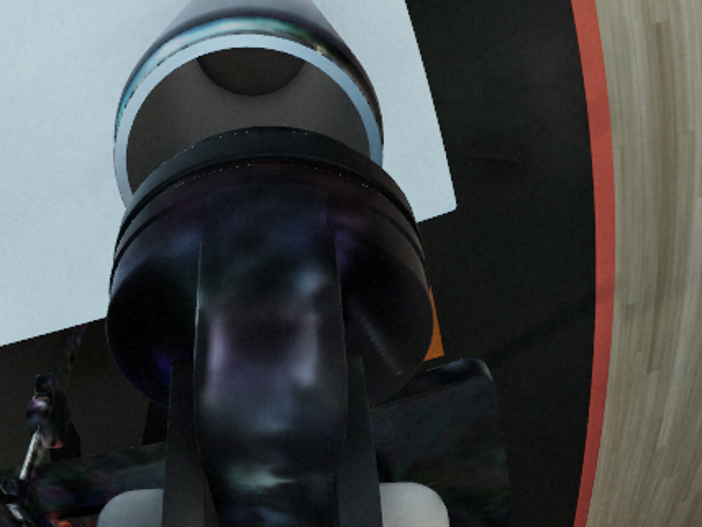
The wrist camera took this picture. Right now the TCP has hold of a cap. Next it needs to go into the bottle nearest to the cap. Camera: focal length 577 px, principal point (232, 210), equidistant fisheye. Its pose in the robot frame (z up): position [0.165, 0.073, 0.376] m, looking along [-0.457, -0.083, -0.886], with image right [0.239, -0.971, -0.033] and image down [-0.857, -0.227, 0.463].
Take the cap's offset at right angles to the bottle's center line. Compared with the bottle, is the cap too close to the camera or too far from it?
Too far

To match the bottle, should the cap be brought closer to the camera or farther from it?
Closer

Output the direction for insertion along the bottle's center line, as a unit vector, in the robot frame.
[0.00, 0.00, -1.00]

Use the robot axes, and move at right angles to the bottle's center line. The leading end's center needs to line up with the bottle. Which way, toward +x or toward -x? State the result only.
+x

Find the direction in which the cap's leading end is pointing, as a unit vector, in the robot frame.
[0.19, 0.05, -0.98]

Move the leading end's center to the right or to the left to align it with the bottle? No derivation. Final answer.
Left

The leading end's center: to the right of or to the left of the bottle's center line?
Right

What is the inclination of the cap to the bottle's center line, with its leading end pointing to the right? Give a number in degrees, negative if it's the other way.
0

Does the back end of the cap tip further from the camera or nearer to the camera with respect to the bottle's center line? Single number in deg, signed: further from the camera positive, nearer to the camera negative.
11

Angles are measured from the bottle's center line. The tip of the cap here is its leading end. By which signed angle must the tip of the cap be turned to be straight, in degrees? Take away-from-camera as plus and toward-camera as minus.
+11°

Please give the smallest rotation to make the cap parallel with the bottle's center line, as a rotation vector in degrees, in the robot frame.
[-3, 11, 0]

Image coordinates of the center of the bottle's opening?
(248, 168)

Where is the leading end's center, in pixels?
(268, 238)

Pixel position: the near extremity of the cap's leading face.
(268, 125)

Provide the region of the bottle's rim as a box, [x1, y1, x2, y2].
[126, 47, 370, 271]

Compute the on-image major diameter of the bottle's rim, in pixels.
245

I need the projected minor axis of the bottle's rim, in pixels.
224

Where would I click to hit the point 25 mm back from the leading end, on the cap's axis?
(269, 309)

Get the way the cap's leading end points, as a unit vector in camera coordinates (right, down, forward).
[0.03, -0.63, 0.78]

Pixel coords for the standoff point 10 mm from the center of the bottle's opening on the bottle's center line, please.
(247, 183)

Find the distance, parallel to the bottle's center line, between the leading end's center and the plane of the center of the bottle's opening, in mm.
17.3 mm

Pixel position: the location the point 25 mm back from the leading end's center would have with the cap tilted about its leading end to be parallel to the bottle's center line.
(270, 293)

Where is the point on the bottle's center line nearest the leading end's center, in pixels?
(247, 195)

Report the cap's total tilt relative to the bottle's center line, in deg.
11
